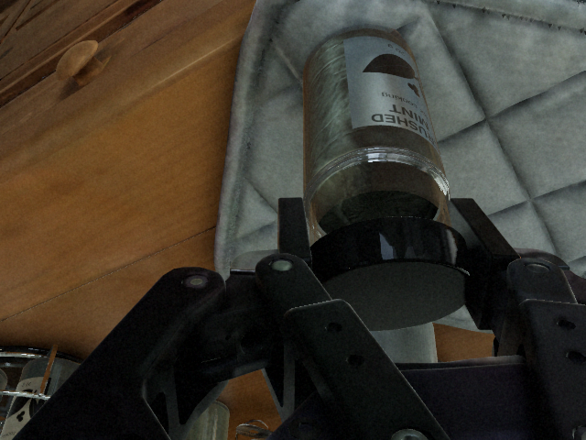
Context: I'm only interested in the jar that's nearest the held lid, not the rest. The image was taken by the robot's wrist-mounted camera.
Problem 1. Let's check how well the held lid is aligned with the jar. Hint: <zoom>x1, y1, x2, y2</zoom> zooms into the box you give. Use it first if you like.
<zoom>270, 100, 550, 380</zoom>
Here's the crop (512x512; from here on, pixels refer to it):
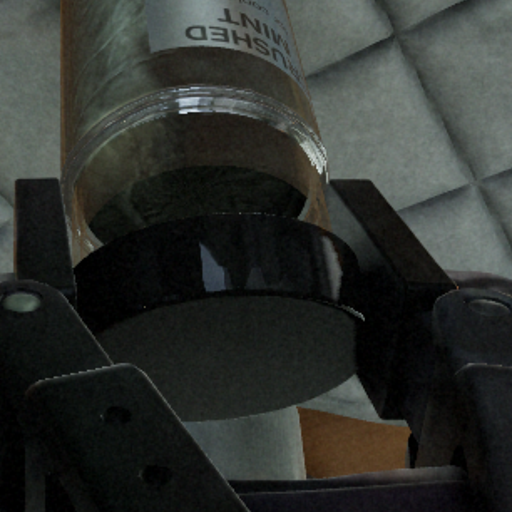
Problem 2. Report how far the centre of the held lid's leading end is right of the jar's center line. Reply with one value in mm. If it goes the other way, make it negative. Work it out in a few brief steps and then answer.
Leading end at [207, 291], jar at [201, 253]
Gap along the axis ≈ 7.2 mm
Pushed straight on, it lands at [202, 256]
Its miss has a component of 1.0 px right
Scale that way ≈ 6.46 px/mm
Offset = 1.0 / 6.46 = 0.2 mm
Final answer: +0.2
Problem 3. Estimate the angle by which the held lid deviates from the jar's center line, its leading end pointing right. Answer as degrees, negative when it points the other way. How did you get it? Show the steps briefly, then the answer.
Leading end at [207, 291]
10 mm back along its center line: [215, 351]
If it were straight, that would be at [214, 345]
The difference has a component of 0.5 px right
At about 6.92 px/mm, that's 0.5 / 6.92 = 0.1 mm
Its tail end leans asin(0.1 / 10) = 1° that way, so its leading end points left
Final answer: -1
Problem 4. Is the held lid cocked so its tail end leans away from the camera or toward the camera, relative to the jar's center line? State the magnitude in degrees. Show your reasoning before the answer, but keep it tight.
If it were straight, the held lid would be seen about 51° from end-on
It's seen about 62° from end-on
Its tail end leans 62 - 51 = 11° away from the camera, so its leading end points toward the camera
Final answer: away, 11°
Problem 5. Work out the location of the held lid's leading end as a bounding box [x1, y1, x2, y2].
[59, 211, 359, 355]
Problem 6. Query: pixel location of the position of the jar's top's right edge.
[333, 237]
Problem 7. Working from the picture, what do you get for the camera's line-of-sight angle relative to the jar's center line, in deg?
49°
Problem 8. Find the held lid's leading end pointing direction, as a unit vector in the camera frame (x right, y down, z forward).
[-0.04, -0.84, 0.54]
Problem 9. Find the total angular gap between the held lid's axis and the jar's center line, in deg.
11°
